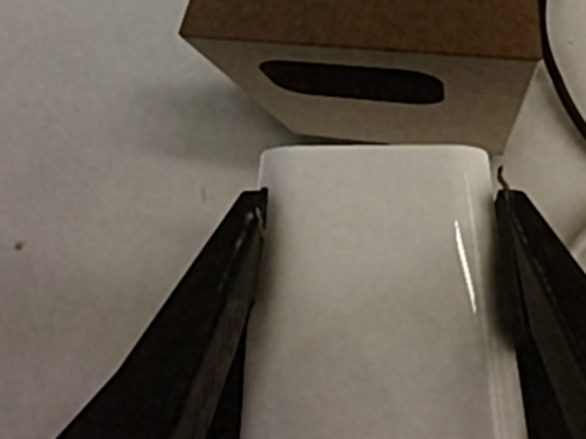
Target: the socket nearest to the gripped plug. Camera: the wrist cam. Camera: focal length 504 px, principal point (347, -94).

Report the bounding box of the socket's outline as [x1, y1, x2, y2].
[259, 60, 444, 104]

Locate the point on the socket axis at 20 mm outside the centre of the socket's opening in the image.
(340, 177)

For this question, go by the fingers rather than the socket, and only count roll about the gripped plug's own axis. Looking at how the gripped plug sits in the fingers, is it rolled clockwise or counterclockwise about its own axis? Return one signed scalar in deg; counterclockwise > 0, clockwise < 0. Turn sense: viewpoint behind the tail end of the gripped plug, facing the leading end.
4

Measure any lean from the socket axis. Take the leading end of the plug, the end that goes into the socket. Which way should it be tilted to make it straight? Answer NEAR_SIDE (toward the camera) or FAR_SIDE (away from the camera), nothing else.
NEAR_SIDE

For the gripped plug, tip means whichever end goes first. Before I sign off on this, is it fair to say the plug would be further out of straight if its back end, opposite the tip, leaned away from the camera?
No

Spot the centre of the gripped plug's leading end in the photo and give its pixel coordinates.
(374, 161)

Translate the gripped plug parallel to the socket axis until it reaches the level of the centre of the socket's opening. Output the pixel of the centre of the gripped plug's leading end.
(382, 71)

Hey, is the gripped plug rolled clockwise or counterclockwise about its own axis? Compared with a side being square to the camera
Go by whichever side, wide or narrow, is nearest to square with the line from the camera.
Counterclockwise

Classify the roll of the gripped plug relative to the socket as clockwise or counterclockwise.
Clockwise

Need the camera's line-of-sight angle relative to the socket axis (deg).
75 deg

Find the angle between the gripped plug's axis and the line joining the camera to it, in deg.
79 deg

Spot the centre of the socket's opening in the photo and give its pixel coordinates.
(352, 83)

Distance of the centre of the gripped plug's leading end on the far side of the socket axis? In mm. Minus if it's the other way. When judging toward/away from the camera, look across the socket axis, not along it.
-12.8

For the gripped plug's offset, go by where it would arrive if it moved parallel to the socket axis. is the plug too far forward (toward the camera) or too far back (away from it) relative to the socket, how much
too far forward, 12.8 mm

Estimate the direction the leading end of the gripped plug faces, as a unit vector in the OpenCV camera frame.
[0.01, -0.79, 0.61]

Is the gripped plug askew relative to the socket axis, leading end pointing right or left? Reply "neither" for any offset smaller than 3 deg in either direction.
Left

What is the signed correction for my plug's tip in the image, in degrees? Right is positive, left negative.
7°
